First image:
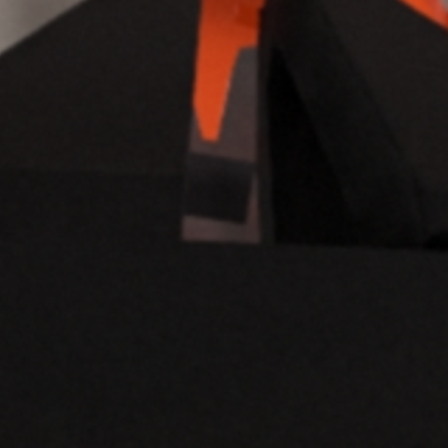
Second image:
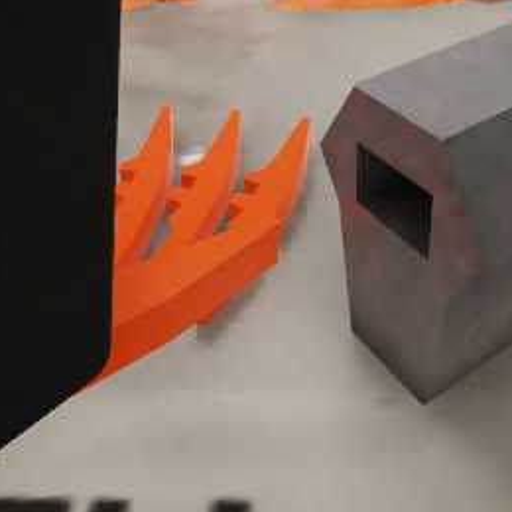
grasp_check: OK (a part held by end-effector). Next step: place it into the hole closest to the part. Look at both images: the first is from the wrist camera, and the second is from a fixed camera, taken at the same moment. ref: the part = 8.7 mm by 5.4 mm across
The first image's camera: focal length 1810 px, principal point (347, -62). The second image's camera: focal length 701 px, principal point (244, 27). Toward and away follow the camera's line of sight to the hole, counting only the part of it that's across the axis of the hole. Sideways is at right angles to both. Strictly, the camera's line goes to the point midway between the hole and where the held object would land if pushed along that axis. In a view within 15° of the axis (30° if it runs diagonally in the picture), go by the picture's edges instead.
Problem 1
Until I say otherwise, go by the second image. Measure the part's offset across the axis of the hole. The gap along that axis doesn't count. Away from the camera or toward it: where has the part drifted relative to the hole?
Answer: Toward it
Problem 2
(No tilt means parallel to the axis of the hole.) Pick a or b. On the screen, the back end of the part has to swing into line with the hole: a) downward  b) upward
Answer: a
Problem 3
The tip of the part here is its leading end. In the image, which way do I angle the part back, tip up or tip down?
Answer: Tip up
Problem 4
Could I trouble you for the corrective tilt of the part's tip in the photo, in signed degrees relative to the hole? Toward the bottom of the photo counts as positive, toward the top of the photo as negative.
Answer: -2.6°
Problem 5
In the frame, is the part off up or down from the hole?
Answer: up
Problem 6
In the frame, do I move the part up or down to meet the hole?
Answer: down
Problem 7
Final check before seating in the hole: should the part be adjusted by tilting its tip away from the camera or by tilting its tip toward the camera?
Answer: It should be adjusted by tilting its tip 3.0° toward the camera.
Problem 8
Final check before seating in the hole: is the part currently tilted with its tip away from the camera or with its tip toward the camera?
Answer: It is tilted with its tip 3.0° away from the camera.
